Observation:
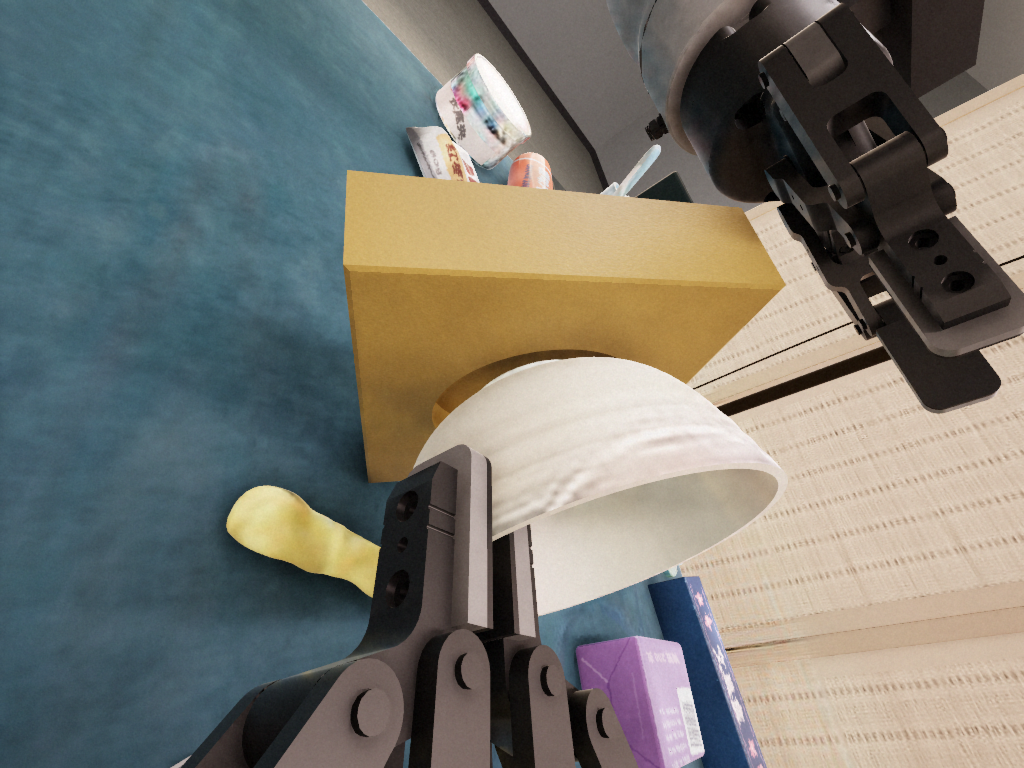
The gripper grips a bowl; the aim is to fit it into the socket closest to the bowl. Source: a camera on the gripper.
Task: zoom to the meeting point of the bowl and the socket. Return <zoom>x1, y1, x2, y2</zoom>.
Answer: <zoom>230, 50, 780, 600</zoom>
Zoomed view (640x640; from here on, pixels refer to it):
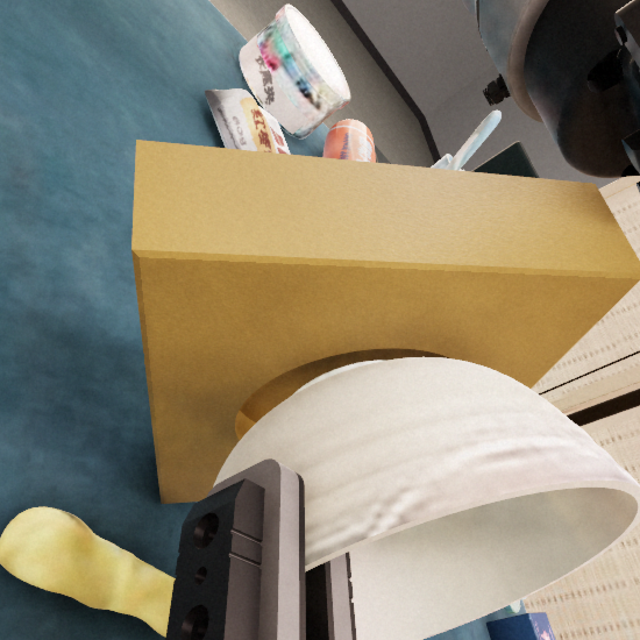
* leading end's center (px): (351, 412)
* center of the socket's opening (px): (356, 417)
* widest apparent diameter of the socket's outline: 244 px
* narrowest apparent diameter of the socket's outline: 109 px
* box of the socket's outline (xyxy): [235, 348, 475, 465]
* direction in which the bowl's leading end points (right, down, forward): [-0.28, -0.78, 0.57]
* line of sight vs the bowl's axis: 59 deg
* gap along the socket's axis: 0.66 cm
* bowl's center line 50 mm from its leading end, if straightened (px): (382, 573)
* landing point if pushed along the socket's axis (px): (348, 394)

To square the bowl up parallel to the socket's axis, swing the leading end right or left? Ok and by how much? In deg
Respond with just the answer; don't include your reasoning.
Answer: right, 8 deg

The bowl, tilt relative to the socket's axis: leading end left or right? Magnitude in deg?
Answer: left, 8 deg

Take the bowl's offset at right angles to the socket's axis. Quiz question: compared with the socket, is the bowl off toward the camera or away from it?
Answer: Toward it

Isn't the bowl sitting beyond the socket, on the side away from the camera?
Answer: No

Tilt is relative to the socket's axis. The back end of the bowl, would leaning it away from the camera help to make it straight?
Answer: Yes

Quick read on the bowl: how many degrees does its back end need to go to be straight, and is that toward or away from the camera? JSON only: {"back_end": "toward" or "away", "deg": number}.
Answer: {"back_end": "away", "deg": 5}
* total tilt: 10 deg
